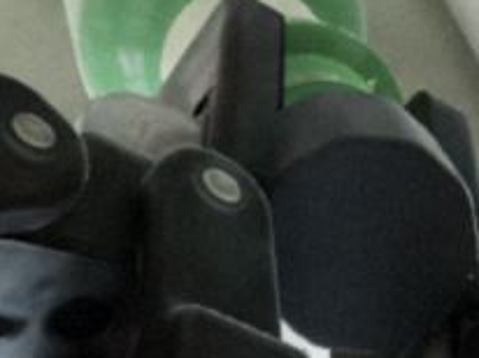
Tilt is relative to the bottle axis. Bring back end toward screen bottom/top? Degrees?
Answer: Toward screen top, 5.4°
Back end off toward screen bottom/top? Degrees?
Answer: Toward screen bottom, 5.4°
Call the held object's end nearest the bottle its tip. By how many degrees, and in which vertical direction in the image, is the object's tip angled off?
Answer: 5.4° up
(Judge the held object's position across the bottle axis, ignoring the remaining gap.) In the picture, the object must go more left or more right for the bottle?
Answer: More right
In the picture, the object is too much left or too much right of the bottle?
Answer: Too much left
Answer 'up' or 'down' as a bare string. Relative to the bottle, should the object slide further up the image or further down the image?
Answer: down
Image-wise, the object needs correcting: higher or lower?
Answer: Lower
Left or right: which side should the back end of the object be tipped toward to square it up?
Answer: Right
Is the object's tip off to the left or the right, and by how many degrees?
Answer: The right, 2.7°
